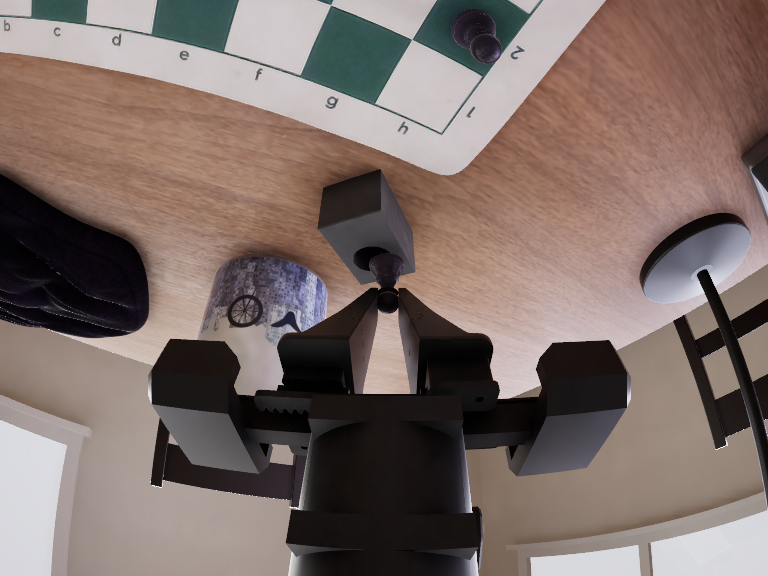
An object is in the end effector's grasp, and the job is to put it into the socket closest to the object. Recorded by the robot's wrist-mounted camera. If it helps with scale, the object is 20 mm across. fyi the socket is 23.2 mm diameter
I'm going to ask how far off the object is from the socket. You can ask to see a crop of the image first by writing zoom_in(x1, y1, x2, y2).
zoom_in(330, 200, 470, 340)
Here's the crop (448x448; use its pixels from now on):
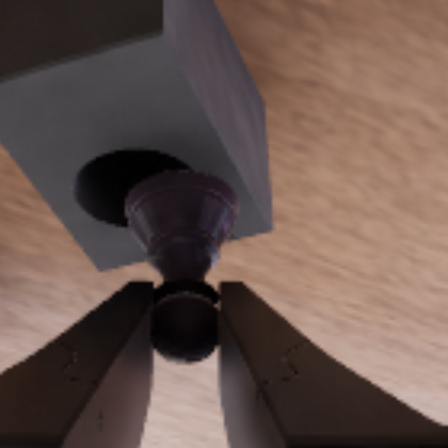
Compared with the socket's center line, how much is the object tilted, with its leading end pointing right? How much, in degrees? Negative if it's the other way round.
0
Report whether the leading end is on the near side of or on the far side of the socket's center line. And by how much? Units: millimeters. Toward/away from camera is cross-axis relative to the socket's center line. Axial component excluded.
4.5 mm to the near side
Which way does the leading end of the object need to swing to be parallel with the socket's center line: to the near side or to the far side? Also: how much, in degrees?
1 degree to the near side
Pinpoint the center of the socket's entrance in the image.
[136, 190]
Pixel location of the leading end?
[181, 205]
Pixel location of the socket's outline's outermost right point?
[200, 189]
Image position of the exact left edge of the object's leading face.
[124, 206]
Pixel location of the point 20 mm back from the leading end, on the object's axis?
[184, 299]
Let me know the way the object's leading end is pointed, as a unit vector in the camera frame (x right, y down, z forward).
[-0.02, -0.82, 0.57]
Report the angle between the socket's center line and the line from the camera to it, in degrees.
51
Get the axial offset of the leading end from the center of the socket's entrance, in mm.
7.1
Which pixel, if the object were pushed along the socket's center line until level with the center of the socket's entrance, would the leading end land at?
[181, 174]
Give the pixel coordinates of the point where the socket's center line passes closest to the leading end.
[136, 221]
